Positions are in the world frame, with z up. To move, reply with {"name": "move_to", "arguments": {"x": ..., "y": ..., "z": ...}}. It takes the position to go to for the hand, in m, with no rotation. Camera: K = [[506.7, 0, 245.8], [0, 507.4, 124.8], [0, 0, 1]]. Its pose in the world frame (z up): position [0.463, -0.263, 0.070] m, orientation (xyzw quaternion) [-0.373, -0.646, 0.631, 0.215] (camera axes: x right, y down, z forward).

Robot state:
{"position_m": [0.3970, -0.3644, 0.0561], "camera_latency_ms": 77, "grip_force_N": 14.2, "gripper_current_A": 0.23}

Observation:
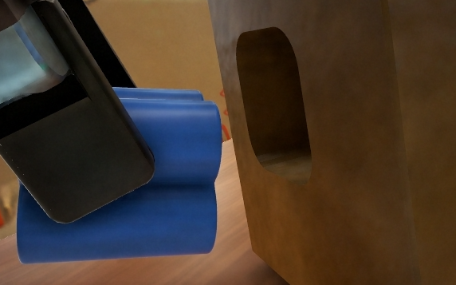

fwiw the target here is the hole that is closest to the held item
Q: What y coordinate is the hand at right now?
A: -0.3644 m

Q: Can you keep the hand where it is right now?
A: {"name": "move_to", "arguments": {"x": 0.3970, "y": -0.3644, "z": 0.0561}}

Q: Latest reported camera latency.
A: 77 ms
